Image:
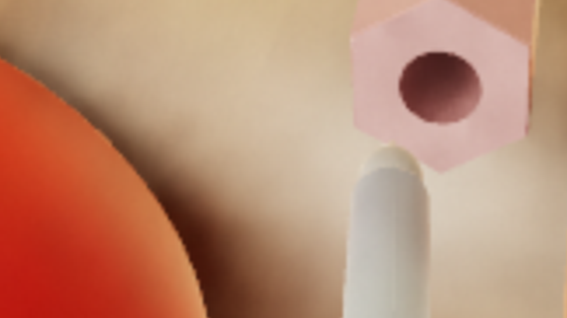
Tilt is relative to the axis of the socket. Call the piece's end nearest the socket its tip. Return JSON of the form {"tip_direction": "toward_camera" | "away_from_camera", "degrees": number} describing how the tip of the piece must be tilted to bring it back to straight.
{"tip_direction": "toward_camera", "degrees": 7}
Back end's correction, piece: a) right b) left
b
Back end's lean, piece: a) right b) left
a
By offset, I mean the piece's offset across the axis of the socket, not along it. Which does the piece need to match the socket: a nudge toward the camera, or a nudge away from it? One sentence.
It needs a nudge toward the camera.
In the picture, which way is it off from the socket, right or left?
left
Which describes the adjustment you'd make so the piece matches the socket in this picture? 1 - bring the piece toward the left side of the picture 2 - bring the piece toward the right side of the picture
2
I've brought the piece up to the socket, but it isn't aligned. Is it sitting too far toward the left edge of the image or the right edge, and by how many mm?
The left edge, 4 mm
